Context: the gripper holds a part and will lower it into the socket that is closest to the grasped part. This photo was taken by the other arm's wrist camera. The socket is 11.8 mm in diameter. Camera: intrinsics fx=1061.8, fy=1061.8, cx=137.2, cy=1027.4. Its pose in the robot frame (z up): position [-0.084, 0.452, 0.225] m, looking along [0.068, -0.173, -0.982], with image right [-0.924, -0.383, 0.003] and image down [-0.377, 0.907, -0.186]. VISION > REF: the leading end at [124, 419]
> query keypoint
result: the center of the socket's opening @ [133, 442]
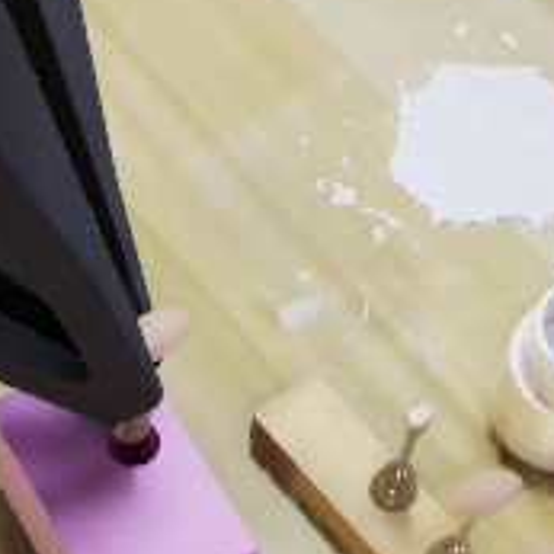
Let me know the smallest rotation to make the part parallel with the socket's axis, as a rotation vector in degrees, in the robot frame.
[-2, 14, 0]
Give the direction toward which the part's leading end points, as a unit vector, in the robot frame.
[0.24, 0.03, -0.97]
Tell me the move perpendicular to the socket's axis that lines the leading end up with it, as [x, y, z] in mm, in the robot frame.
[-3.0, 2.2, 0.0]
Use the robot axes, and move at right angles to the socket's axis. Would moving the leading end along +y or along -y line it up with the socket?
+y
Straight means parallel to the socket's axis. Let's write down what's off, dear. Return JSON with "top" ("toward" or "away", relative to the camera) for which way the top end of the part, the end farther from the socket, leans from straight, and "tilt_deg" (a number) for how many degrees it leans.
{"top": "toward", "tilt_deg": 4}
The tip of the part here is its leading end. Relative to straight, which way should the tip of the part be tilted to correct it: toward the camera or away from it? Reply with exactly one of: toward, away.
toward
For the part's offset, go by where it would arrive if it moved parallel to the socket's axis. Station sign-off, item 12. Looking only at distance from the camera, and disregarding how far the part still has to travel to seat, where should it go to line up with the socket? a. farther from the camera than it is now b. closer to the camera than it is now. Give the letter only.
b
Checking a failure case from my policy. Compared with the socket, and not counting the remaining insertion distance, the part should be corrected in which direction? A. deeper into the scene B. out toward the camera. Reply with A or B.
B
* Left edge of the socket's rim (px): [105, 442]
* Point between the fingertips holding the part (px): [140, 392]
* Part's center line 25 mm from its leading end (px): [153, 332]
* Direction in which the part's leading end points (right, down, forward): [-0.24, 0.11, 0.96]
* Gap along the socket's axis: 2.8 mm
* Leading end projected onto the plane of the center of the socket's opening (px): [124, 429]
